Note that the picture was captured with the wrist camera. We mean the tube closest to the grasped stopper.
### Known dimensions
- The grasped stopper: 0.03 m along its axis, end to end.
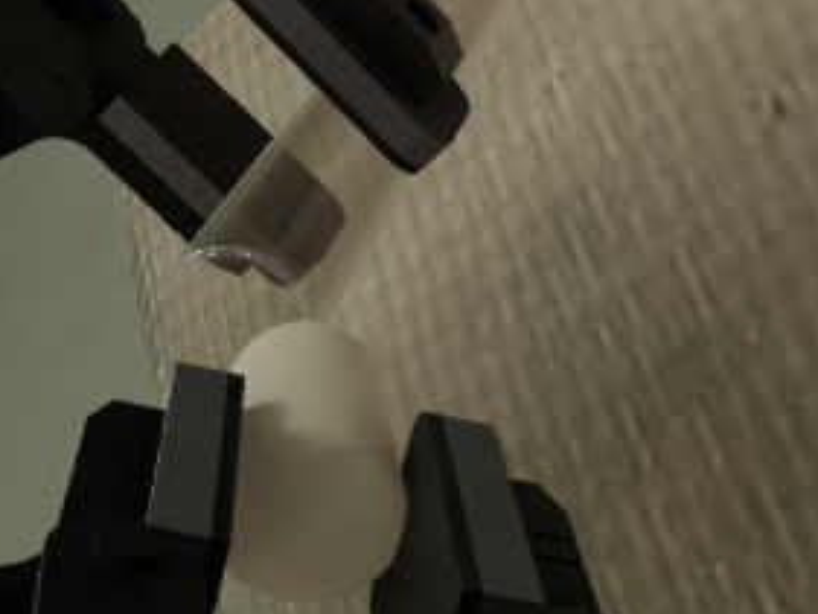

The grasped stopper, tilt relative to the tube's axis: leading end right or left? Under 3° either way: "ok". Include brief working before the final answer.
Leading end at [303, 387]
30 mm back along its center line: [305, 520]
If it were straight, that would be at [221, 529]
The difference has a component of 81.1 px right
At about 10.37 px/mm, that's 81.1 / 10.37 = 7.8 mm
Its back end leans asin(7.8 / 30) = 15° that way, so its leading end points left
Answer: Left

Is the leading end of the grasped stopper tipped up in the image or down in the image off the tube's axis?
Down

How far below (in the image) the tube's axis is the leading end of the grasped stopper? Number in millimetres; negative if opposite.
-3.8

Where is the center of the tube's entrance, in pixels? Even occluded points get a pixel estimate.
[231, 325]

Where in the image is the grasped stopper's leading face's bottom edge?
[300, 454]

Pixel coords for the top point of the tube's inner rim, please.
[233, 258]

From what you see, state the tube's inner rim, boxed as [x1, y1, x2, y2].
[161, 258, 302, 390]

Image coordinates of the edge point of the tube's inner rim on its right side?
[302, 336]

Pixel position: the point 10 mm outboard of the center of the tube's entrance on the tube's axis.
[206, 362]

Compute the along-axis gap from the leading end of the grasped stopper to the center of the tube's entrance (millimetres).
18.8 mm

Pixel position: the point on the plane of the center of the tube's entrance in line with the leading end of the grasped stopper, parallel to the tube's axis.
[345, 314]

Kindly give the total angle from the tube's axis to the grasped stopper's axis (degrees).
16°
